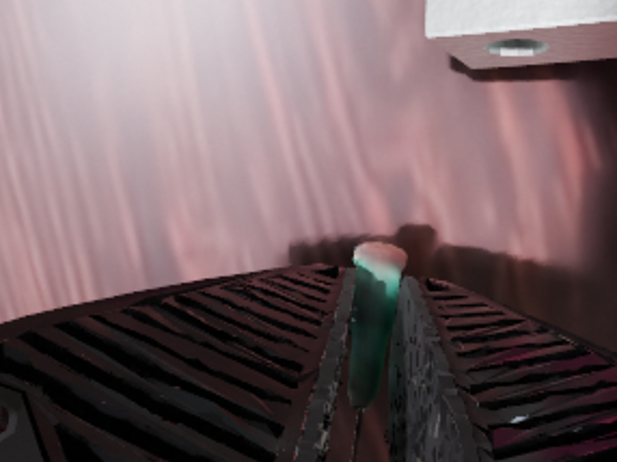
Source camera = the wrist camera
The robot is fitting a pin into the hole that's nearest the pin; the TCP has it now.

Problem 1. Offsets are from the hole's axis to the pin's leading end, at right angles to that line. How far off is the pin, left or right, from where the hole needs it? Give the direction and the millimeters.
17.4 mm left
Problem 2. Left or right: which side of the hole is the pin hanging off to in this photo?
left
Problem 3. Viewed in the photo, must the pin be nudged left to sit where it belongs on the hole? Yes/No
No
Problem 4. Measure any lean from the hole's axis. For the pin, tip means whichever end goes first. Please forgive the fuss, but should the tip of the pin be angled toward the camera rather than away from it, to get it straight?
Yes
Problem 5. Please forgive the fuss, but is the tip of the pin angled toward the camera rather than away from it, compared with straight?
No
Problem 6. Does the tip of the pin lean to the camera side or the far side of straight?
It leans to the far side, by 27°.
